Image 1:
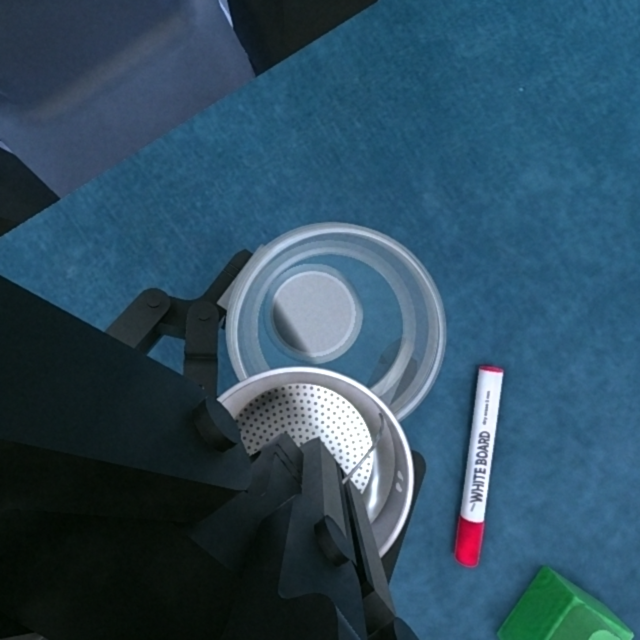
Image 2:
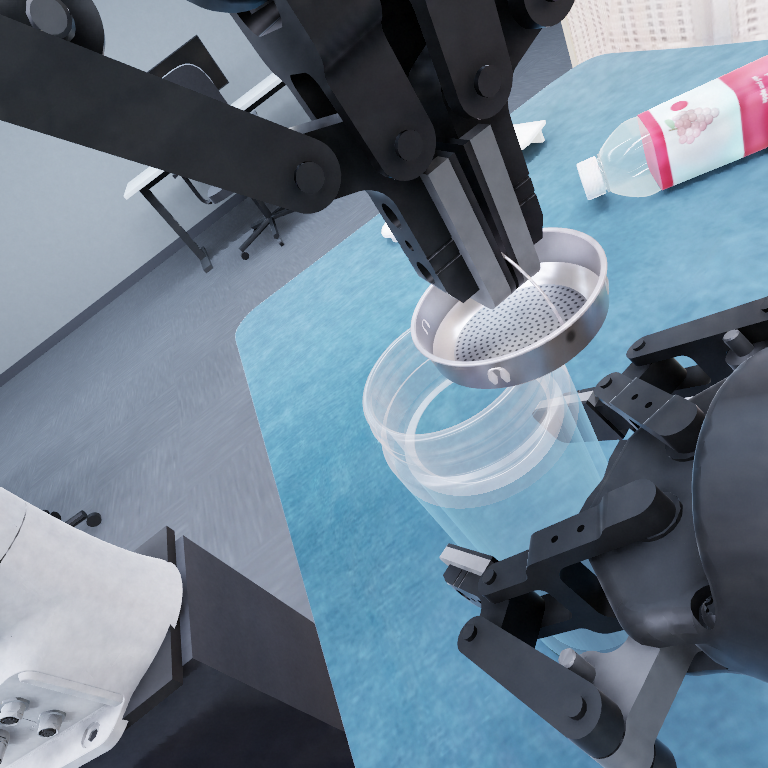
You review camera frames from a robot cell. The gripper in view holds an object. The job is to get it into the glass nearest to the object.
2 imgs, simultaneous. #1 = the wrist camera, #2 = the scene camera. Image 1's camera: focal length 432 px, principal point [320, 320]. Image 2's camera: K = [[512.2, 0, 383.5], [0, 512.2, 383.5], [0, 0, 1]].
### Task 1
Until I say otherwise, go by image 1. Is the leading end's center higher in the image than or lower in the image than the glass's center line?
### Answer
Lower
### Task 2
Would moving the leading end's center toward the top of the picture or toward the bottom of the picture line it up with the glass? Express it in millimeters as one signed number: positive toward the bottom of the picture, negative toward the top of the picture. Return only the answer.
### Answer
-29.9
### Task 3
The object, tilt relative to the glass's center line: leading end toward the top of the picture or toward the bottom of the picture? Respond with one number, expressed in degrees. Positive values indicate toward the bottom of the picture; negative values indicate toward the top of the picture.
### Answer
-0.8
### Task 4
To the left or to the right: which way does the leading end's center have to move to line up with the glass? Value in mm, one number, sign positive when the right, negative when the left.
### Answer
11.7
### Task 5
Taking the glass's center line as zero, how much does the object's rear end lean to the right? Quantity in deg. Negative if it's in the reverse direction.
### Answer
-0.4
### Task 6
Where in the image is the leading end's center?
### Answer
[298, 457]
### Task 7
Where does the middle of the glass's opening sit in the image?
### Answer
[339, 334]
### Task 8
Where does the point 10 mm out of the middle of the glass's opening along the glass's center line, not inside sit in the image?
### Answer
[343, 337]
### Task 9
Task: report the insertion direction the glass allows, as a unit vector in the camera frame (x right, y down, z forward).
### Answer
[-0.06, -0.05, 1.00]
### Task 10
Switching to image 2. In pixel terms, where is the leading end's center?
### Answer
[518, 331]
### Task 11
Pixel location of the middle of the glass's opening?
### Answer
[441, 364]
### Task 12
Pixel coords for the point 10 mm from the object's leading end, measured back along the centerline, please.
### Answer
[506, 304]
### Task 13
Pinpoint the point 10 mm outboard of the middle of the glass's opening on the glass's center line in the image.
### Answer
[428, 343]
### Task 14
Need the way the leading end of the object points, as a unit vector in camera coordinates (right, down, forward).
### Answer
[0.48, 0.65, 0.59]
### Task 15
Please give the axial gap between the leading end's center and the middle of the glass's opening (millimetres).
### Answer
13.0 mm
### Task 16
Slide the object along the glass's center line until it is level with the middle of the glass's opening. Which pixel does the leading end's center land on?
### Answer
[534, 364]
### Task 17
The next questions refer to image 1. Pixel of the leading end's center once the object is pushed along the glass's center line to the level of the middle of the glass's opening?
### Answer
[297, 440]
